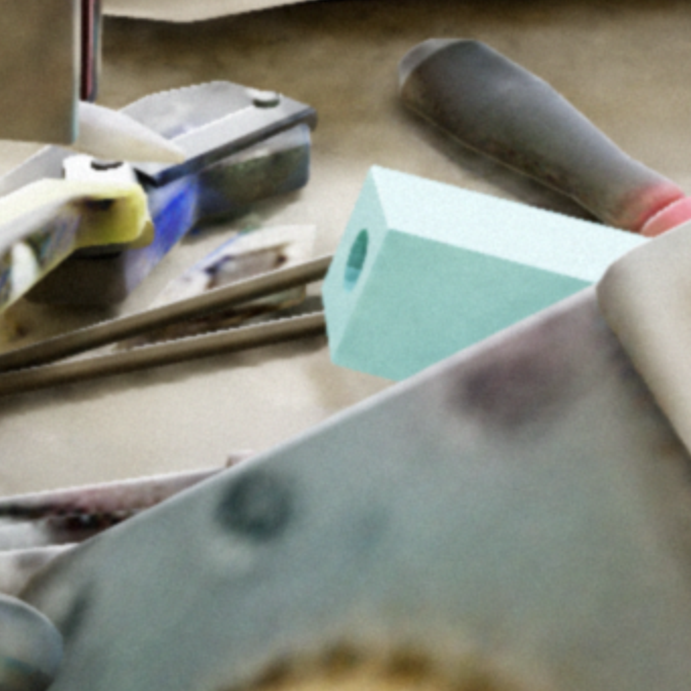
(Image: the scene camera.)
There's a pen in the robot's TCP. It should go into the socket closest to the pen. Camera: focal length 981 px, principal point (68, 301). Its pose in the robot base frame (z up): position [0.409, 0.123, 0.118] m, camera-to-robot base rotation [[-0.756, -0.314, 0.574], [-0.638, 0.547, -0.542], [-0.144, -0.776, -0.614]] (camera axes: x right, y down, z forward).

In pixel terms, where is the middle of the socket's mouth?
(355, 261)
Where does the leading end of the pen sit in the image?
(185, 158)
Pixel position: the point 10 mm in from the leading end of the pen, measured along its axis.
(116, 137)
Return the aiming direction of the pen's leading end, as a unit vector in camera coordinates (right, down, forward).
[0.96, 0.28, -0.02]
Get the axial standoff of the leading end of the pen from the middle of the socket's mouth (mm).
26.7
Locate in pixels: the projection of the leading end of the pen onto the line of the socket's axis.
(170, 211)
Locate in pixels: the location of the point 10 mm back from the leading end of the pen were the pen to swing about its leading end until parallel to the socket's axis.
(115, 139)
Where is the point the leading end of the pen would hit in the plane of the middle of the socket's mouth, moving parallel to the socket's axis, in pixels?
(373, 207)
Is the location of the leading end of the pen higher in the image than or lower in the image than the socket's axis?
Higher
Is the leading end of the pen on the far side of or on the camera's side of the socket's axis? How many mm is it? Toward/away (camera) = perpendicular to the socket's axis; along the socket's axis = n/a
0.7 mm to the camera's side
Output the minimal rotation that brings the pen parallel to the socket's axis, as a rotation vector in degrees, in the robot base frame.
[-1, 1, 0]
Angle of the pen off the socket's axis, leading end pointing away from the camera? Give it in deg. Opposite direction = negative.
0
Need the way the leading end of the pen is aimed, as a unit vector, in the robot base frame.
[-0.83, -0.45, -0.35]
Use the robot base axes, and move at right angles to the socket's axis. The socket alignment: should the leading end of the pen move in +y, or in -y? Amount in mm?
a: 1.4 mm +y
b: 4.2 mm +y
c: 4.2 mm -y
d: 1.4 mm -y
b
